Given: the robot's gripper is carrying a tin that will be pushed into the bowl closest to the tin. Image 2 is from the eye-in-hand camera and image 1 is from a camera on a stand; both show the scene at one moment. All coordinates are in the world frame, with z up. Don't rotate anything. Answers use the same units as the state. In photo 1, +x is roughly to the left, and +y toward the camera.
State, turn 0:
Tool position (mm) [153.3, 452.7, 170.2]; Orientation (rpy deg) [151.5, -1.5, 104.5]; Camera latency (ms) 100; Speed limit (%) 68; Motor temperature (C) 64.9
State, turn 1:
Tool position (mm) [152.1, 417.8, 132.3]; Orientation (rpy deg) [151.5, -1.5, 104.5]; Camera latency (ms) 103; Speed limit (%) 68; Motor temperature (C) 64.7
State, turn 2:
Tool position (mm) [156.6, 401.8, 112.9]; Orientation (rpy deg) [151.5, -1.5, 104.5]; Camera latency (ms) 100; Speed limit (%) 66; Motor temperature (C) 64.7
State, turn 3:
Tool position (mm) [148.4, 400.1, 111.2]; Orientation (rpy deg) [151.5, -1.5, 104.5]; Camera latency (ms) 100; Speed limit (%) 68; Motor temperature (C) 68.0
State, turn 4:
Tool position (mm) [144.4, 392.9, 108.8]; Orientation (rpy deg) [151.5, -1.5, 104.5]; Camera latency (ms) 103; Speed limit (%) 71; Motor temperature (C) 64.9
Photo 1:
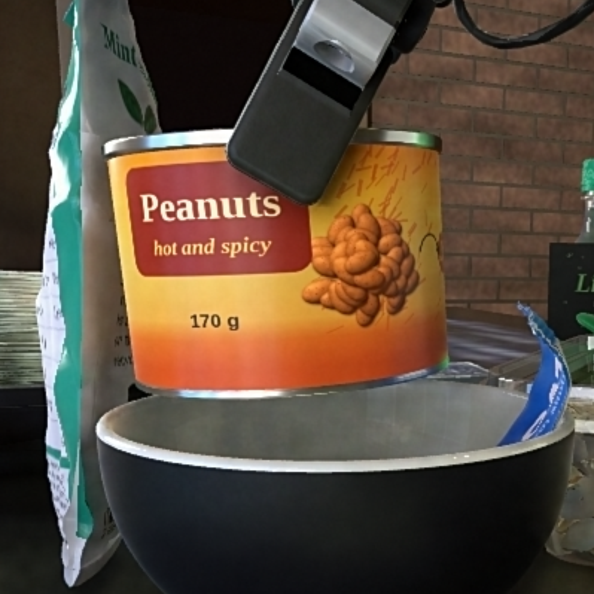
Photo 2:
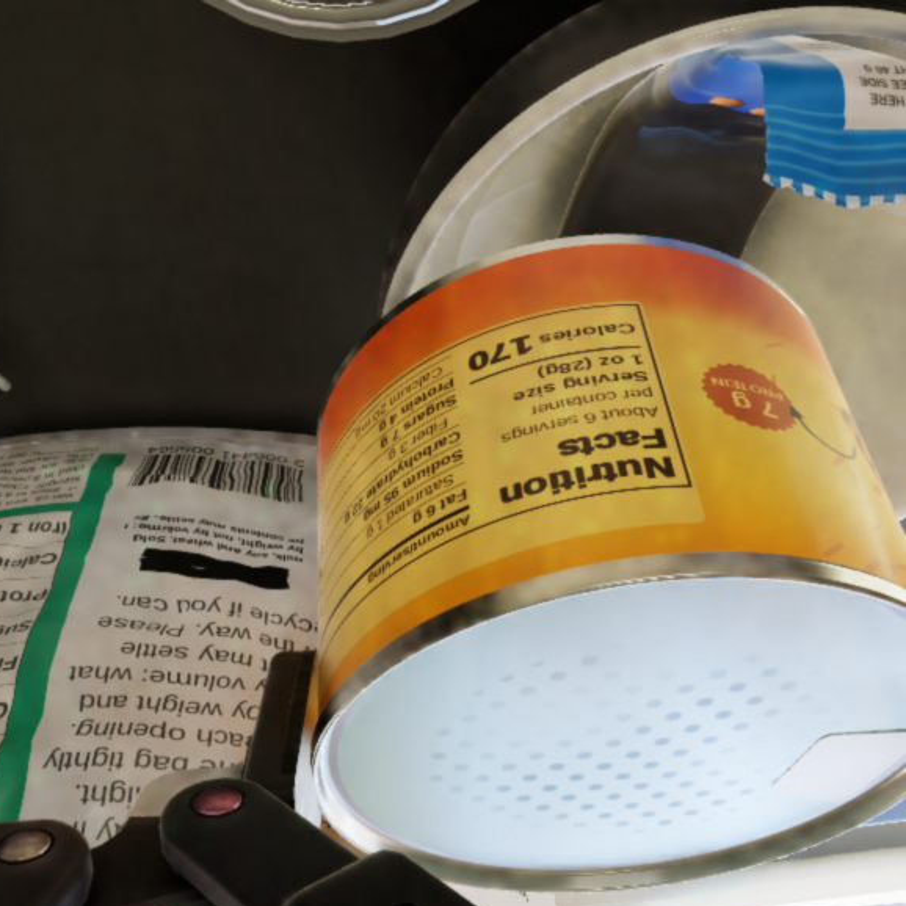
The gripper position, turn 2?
[156.6, 401.8, 112.9]
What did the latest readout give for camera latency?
103 ms
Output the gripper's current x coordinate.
144.4 mm
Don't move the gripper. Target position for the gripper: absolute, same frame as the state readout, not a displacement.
[144.4, 392.9, 108.8]
